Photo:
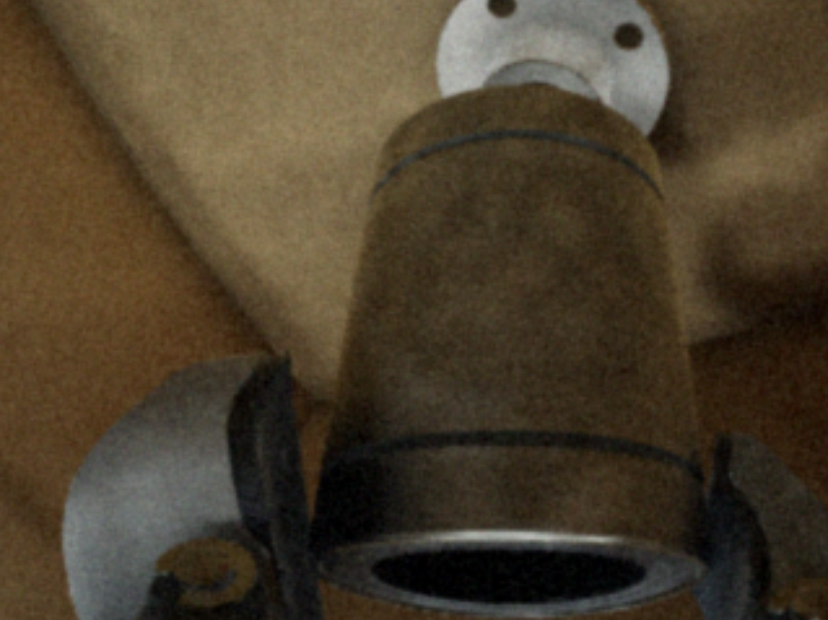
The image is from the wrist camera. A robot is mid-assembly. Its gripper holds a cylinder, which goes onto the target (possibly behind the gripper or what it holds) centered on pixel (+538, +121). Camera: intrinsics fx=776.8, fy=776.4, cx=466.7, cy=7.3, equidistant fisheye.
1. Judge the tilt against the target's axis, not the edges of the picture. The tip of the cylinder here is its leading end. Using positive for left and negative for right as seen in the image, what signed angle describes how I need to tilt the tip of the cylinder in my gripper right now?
-12°
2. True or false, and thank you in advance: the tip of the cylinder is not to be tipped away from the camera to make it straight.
False
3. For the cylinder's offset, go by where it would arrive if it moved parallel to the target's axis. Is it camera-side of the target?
Yes.
